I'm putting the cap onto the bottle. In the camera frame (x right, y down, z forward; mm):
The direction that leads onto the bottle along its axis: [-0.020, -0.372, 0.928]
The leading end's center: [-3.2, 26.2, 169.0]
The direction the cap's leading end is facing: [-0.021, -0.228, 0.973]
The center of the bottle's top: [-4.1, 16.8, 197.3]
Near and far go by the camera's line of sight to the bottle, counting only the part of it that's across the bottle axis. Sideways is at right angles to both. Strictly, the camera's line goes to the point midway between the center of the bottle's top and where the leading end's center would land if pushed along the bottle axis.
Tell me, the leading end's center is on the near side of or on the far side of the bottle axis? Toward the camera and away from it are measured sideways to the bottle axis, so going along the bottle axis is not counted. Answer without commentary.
near side

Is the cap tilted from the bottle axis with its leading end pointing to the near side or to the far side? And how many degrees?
8.7 degrees to the far side

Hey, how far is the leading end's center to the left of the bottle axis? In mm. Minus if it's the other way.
0
